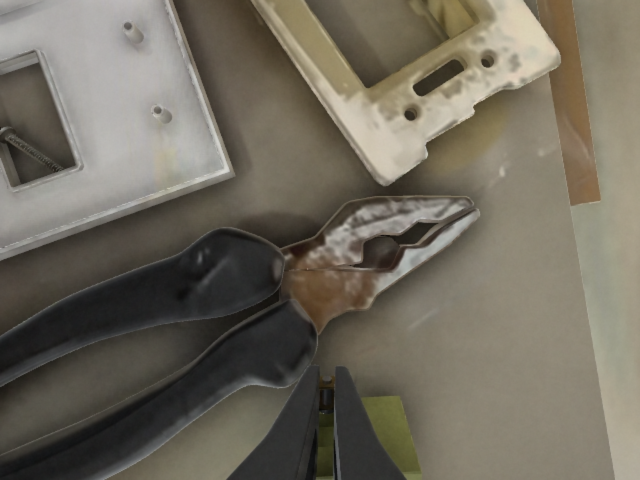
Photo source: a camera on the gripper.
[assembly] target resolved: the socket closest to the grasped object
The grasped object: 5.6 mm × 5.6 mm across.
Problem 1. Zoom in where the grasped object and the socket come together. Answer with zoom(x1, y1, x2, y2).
zoom(270, 340, 410, 480)
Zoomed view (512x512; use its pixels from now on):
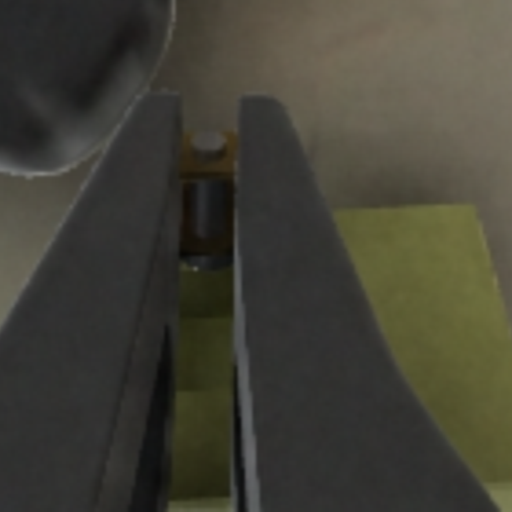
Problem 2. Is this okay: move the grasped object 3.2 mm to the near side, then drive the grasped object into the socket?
No. That move goes the wrong way. Swing the grasped object's back end 13° to the near side, pivoting on its leading end. Move the grasped object 3.2 mm to the far side. Then push it straight in.
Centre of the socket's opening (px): (211, 326)
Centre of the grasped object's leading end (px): (209, 260)
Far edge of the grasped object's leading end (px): (209, 239)
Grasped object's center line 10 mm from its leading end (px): (208, 143)
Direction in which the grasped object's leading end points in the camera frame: [0.01, 0.98, 0.22]
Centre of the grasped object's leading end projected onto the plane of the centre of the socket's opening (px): (210, 361)
